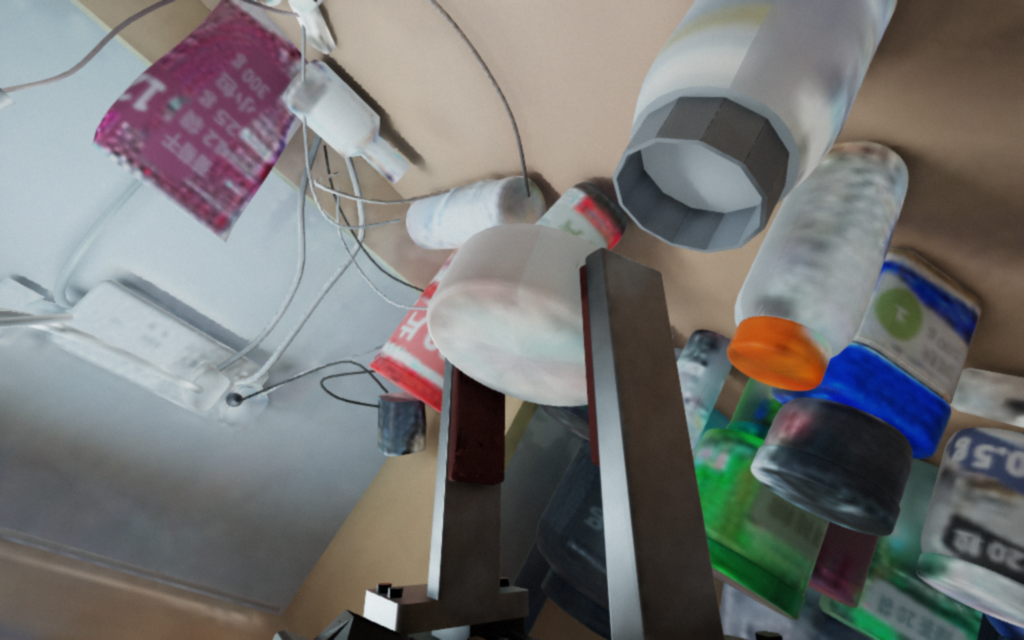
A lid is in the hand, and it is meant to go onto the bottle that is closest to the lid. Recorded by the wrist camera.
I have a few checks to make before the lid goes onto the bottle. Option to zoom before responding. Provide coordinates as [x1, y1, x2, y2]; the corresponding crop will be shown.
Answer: [340, 0, 920, 580]
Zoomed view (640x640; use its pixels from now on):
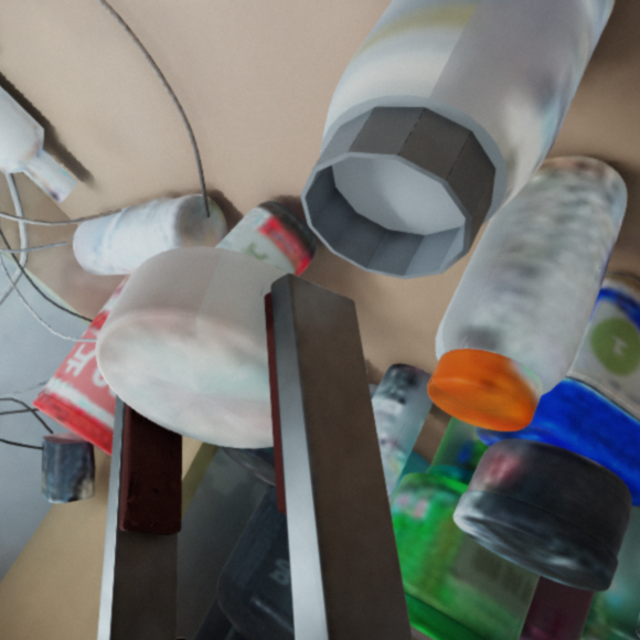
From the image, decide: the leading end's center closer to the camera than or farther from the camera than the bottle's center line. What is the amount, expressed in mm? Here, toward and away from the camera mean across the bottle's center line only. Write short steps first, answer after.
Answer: Leading end at [223, 326], bottle at [379, 222]
Gap along the axis ≈ 47.1 mm
Pushed straight on, it lands at [309, 190]
Its miss has a component of 4.6 px farther from the camera
Scale that way ≈ 2.53 px/mm
Offset = 4.6 / 2.53 = 1.8 mm
=> 1.8 mm farther
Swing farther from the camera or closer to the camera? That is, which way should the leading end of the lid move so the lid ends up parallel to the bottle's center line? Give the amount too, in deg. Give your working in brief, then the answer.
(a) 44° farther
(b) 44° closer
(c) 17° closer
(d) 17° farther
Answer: If it were straight, the lid would be seen about 69° from end-on
It's seen about 52° from end-on
Its tail end leans 69 - 52 = 17° closer to the camera, so its leading end points farther from the camera
=> c
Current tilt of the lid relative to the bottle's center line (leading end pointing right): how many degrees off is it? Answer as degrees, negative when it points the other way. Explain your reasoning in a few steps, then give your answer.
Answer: Leading end at [223, 326]
10 mm back along its center line: [211, 358]
If it were straight, that would be at [202, 359]
The difference has a component of 8.3 px right
At about 4.2 px/mm, that's 8.3 / 4.2 = 2.0 mm
Its tail end leans asin(2.0 / 10) = 12° that way, so its leading end points left
=> -12
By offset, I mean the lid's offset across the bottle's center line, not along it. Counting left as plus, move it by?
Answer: -20.5 mm
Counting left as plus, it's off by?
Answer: 20.5 mm
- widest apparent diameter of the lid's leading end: 211 px
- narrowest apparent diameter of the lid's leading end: 134 px
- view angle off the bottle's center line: 51°
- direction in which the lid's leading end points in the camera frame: [0.30, -0.77, 0.56]
